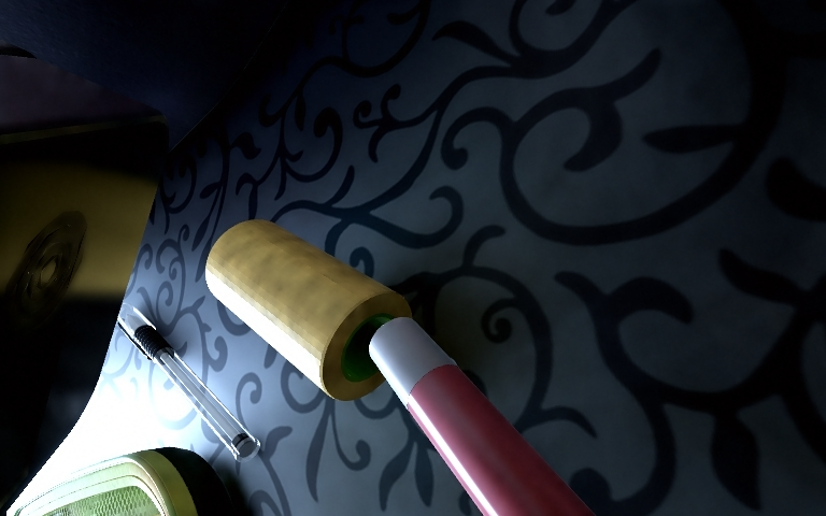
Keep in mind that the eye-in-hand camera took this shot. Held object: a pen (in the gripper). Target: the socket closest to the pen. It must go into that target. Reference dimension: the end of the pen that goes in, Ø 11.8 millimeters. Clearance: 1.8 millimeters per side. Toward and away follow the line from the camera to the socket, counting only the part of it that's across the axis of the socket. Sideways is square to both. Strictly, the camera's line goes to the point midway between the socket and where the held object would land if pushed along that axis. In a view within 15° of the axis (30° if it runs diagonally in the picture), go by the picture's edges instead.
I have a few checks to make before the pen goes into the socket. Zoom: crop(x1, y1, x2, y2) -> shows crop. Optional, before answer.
crop(250, 96, 670, 516)
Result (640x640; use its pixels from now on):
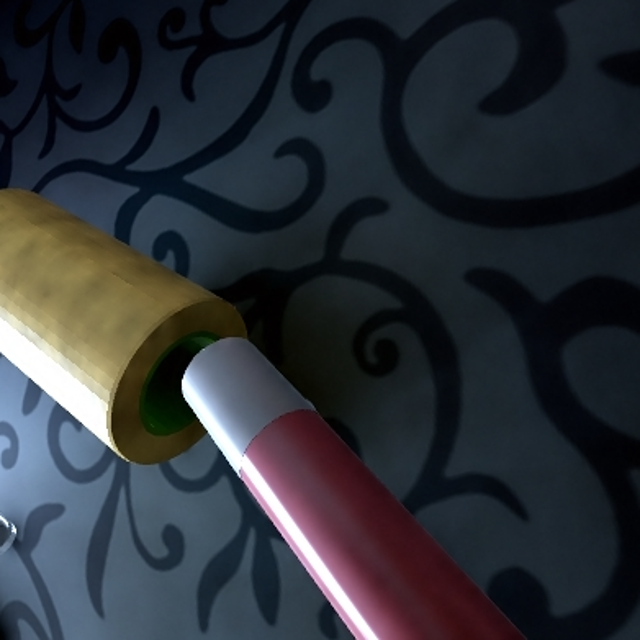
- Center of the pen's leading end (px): (217, 368)
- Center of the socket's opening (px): (185, 383)
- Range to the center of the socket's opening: 10.7 cm
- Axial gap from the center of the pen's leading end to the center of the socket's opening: 10.4 mm
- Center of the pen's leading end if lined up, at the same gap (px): (233, 418)
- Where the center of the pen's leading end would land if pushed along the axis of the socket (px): (165, 335)
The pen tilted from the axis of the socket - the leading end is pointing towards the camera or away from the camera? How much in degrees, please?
8° away
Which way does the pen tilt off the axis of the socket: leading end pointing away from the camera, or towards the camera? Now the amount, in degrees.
8° away
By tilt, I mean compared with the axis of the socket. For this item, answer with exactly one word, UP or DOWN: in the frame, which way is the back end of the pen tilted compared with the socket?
DOWN
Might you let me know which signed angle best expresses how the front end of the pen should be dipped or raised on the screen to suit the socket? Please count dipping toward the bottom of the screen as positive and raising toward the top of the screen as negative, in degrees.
+13°
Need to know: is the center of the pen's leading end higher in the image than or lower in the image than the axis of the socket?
Higher
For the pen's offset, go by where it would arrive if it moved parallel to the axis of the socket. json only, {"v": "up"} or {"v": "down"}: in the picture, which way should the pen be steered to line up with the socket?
{"v": "down"}
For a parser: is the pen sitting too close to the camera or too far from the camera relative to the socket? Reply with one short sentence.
It is too close to the camera.
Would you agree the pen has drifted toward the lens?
Yes
